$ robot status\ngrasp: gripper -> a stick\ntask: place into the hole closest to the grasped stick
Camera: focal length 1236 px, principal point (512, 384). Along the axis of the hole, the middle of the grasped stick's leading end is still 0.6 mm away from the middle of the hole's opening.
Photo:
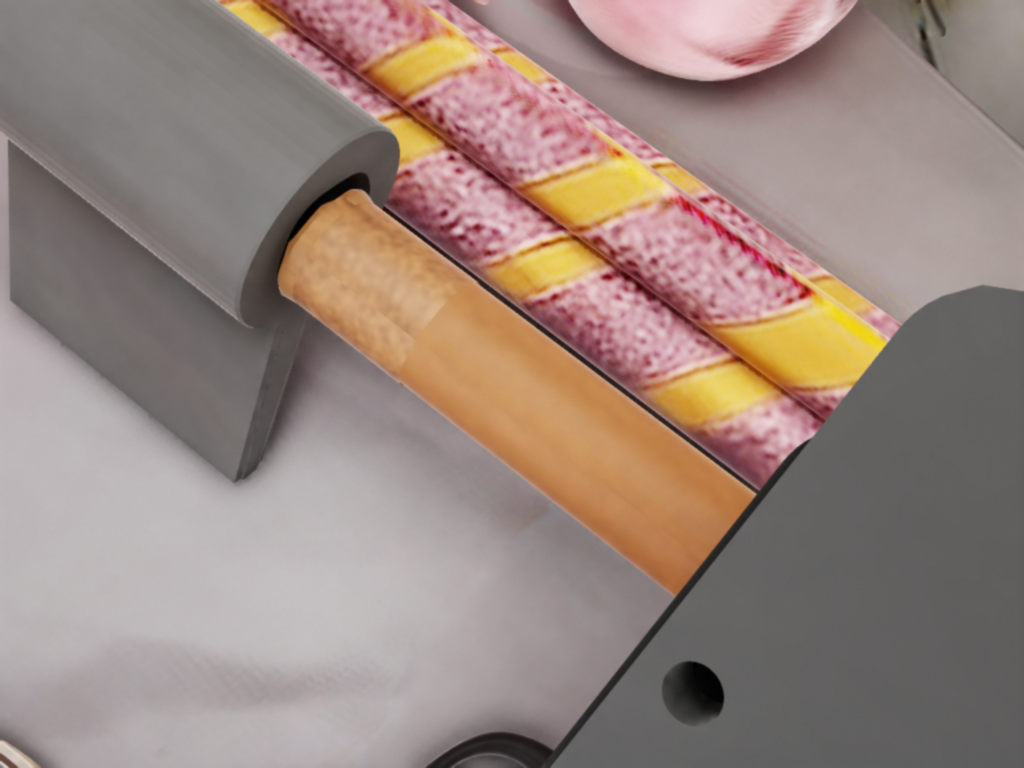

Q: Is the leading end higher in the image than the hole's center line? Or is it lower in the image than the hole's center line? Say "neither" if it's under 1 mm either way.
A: lower
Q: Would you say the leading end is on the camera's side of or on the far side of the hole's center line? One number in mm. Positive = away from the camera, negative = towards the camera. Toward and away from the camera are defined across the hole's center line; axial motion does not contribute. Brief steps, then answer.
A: Leading end at (317, 239), hole at (323, 231)
Gap along the axis ≈ 0.6 mm
Pushed straight in, it lands at (313, 236)
Its miss has a component of 4.3 px towards the camera
Scale that way ≈ 2.42 px/mm
Offset = 4.3 / 2.42 = 1.8 mm
Answer: -1.8
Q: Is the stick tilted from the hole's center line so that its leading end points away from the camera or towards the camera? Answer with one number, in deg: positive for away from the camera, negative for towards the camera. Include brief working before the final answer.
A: Leading end at (317, 239)
50 mm back along its center line: (593, 451)
If it were straight, that would be at (593, 451)
The difference has a component of 0.4 px towards the camera
At about 0.5 px/mm, that's 0.4 / 0.5 = 0.8 mm
Its rear end leans asin(0.8 / 50) = 1° that way, so its leading end points away from the camera
Answer: 1
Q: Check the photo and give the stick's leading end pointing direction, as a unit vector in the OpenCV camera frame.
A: [-0.78, -0.60, 0.17]
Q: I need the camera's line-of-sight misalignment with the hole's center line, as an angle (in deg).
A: 70°
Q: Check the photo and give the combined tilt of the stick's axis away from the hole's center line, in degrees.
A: 1°
